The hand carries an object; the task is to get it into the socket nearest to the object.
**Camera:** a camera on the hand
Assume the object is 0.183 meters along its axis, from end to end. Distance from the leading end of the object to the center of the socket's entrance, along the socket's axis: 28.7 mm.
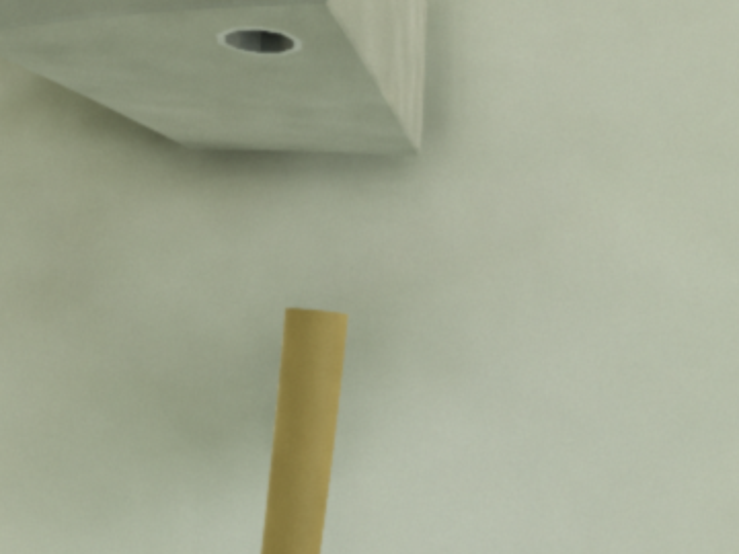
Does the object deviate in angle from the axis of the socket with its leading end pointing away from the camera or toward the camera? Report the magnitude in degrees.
3° away

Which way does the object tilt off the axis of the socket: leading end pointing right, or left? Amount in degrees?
0°
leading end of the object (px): (316, 311)
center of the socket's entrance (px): (259, 41)
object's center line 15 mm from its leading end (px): (301, 455)
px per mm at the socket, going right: 9.3
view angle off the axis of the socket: 71°
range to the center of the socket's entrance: 8.8 cm
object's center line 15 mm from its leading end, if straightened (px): (301, 454)
